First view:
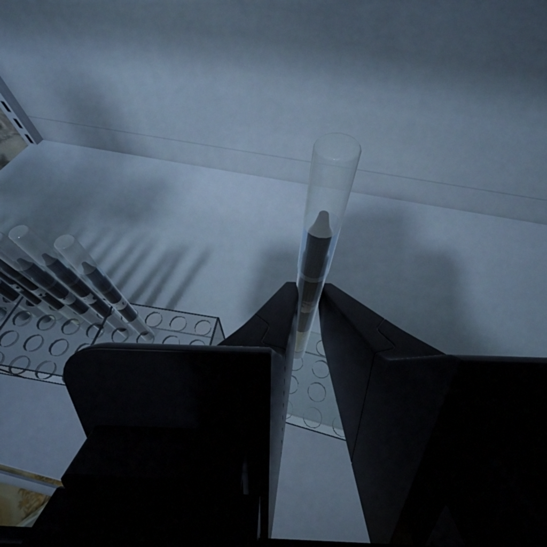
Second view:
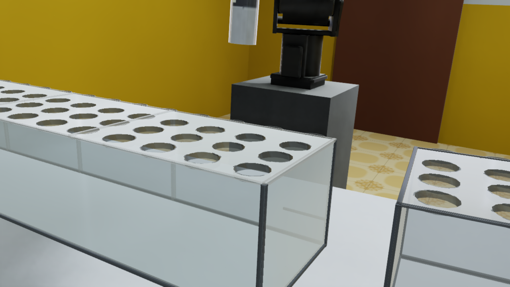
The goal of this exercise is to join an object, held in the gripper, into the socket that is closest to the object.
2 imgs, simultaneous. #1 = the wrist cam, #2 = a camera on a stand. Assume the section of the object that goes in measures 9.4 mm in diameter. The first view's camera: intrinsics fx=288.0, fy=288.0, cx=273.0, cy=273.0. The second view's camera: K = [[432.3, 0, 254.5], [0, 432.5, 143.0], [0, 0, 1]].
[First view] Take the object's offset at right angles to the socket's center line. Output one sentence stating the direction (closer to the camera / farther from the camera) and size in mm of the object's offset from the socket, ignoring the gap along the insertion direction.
The object is 5.0 mm closer to the camera.

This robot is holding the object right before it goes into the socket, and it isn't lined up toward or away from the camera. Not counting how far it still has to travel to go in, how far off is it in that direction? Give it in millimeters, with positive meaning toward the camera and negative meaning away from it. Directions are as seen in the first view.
+5.0 mm

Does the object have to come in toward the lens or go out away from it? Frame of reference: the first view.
out
